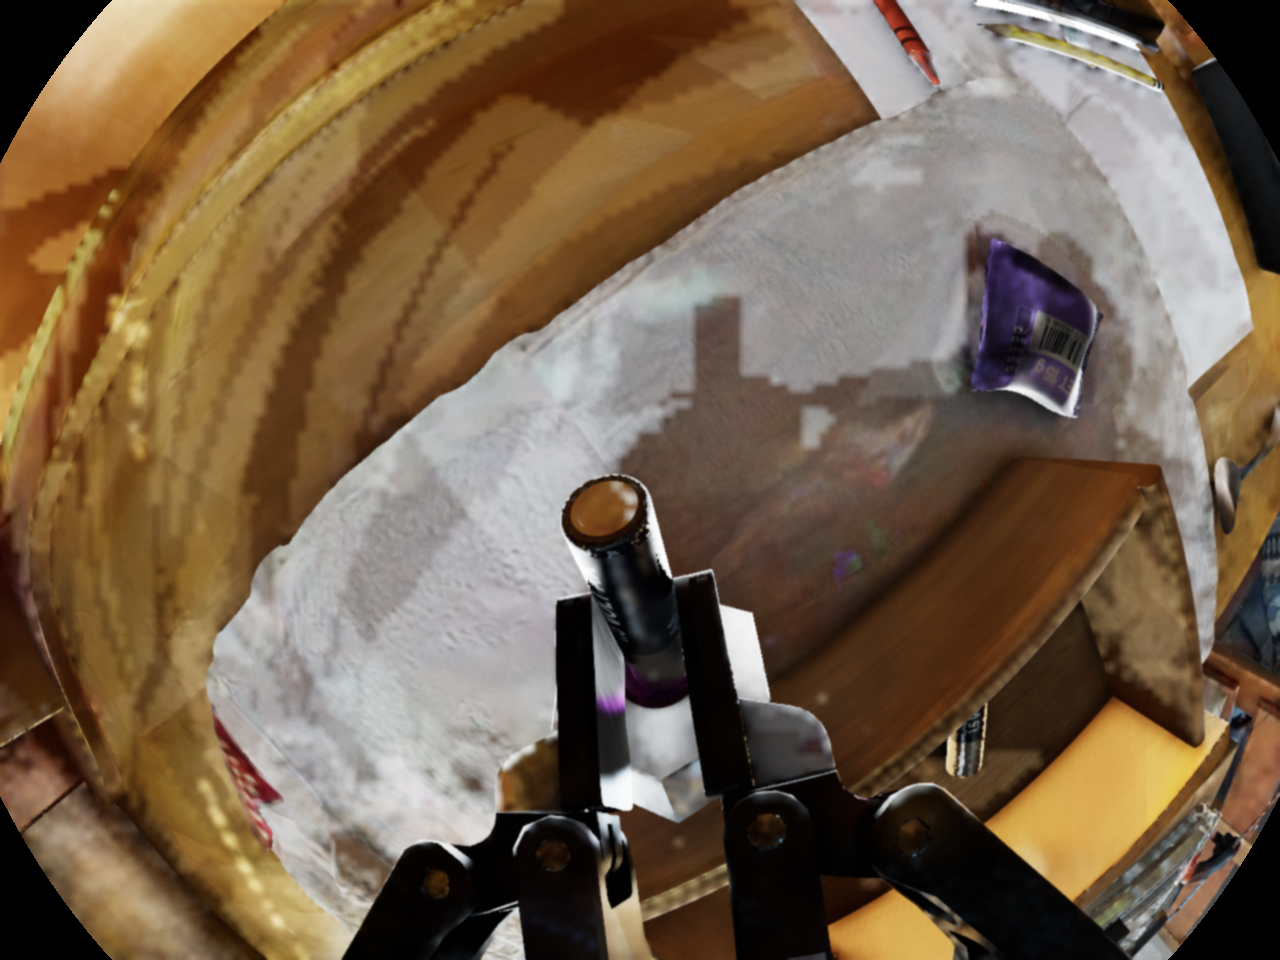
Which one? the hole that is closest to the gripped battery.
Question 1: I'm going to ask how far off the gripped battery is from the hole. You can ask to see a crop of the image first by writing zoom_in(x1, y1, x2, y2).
zoom_in(450, 410, 800, 760)
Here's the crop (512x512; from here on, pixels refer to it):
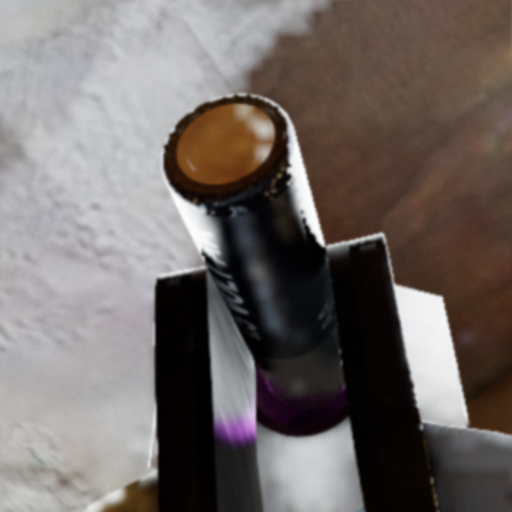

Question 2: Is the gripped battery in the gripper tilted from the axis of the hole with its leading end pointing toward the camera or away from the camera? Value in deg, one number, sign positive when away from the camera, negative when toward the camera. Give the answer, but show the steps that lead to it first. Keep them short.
If it were straight, the gripped battery would be seen about 36° from end-on
It's seen about 26° from end-on
Its rear end leans 36 - 26 = 10° toward the camera, so its leading end points away from the camera
=> 10

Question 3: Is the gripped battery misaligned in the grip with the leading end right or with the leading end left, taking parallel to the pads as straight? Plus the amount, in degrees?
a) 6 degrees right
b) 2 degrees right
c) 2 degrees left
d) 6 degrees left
c

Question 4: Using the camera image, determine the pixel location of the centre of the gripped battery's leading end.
(310, 369)

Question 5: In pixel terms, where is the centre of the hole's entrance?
(303, 381)

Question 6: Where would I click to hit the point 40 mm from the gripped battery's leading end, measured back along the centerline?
(259, 204)

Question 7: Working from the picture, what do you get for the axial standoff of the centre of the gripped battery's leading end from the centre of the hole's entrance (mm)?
1.5 mm

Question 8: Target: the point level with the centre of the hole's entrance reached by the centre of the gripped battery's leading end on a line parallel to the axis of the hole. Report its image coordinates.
(312, 375)

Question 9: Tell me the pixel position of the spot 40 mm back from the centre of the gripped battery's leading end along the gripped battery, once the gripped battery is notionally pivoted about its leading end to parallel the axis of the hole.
(259, 160)
